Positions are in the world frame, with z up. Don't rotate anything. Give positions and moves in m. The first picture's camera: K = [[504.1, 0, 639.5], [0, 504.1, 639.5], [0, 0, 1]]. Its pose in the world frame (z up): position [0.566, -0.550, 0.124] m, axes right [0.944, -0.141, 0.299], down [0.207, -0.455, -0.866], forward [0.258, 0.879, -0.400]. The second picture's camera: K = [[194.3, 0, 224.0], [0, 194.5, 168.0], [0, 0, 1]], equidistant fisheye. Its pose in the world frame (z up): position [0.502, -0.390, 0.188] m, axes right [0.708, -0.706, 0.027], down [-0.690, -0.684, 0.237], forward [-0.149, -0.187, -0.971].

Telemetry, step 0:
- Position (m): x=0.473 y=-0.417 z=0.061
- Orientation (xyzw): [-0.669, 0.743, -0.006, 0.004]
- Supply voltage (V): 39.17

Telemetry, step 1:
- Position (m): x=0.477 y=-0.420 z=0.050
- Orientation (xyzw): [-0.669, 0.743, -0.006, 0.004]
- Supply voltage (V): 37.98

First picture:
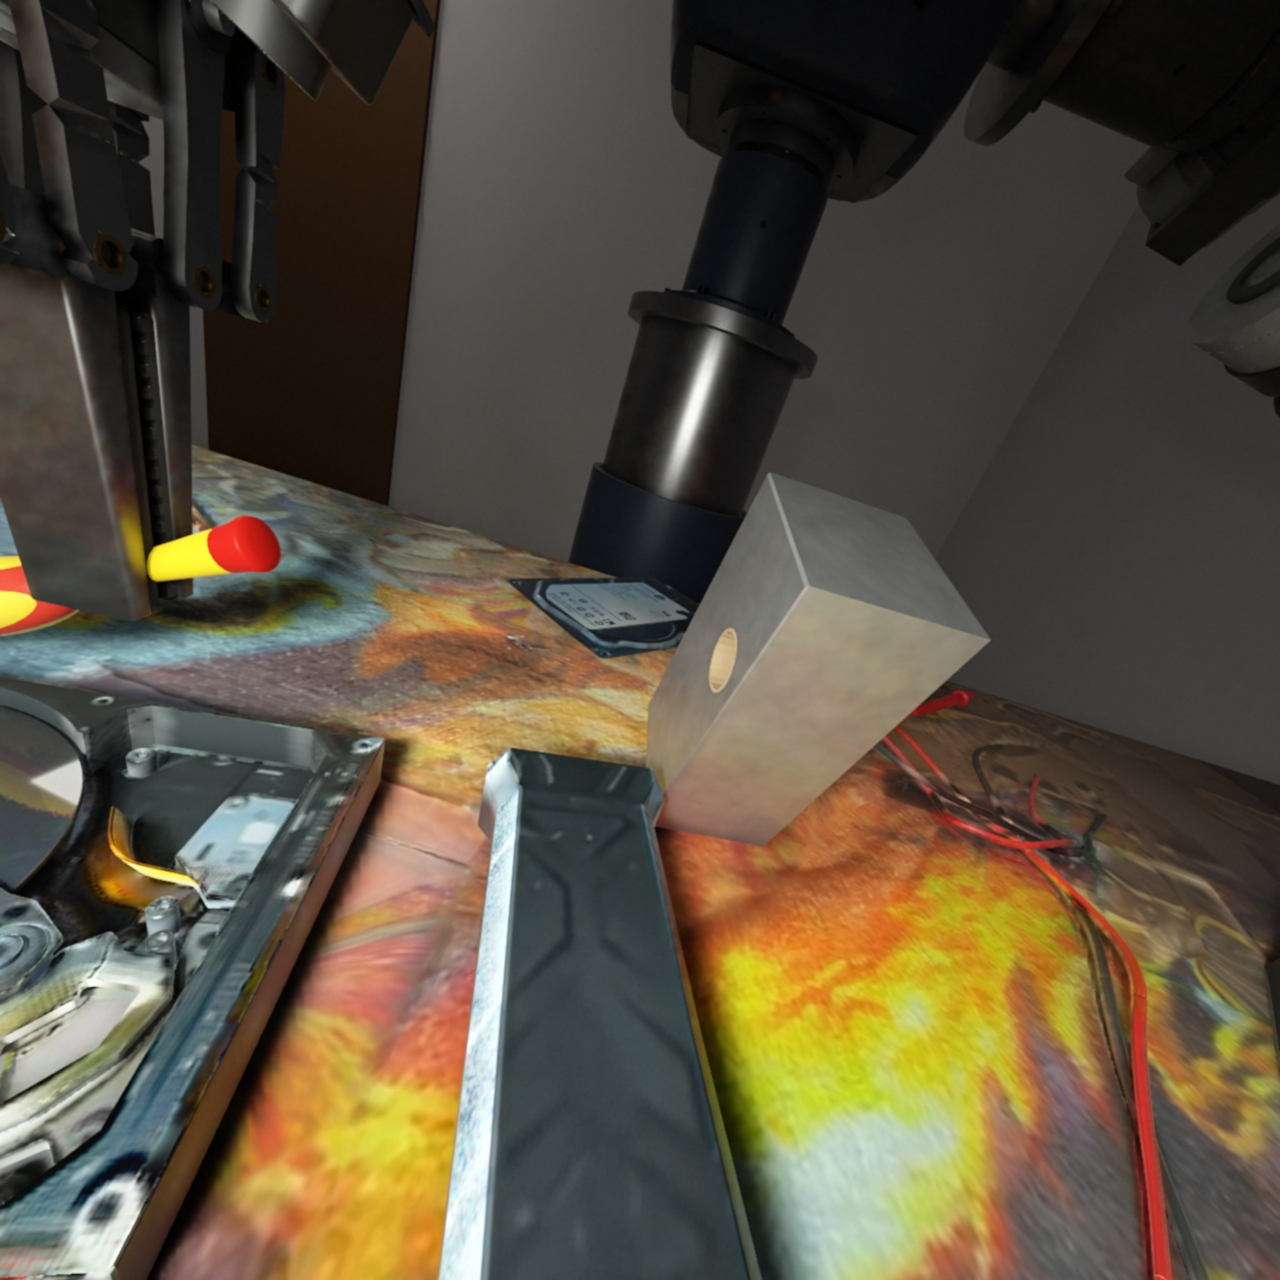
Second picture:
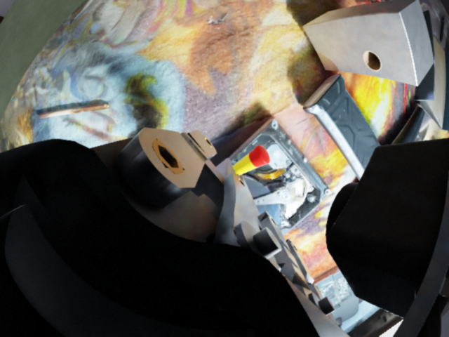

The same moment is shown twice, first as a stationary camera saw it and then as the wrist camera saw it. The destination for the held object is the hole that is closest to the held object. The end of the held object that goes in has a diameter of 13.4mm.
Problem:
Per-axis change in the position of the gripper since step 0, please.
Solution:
x=0.004 y=-0.003 z=-0.011
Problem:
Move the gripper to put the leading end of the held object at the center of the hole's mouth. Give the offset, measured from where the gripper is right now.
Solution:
x=0.116 y=-0.010 z=0.000
